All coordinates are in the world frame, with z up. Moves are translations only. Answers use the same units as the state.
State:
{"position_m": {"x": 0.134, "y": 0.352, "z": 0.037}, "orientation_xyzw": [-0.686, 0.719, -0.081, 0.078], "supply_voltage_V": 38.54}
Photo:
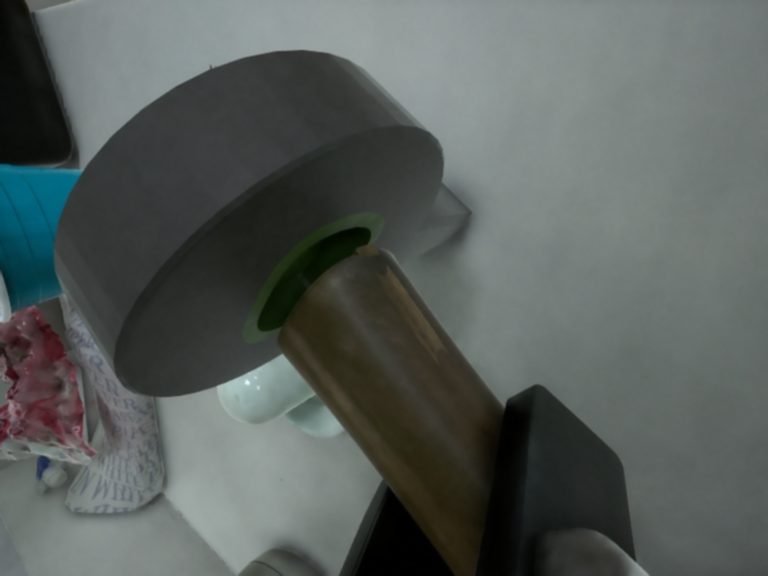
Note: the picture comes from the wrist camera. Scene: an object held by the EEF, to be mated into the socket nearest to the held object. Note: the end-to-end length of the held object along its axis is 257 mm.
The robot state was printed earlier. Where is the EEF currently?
{"x": 0.134, "y": 0.352, "z": 0.037}
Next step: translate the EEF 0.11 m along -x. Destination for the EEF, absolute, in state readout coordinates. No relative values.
{"x": 0.024, "y": 0.352, "z": 0.037}
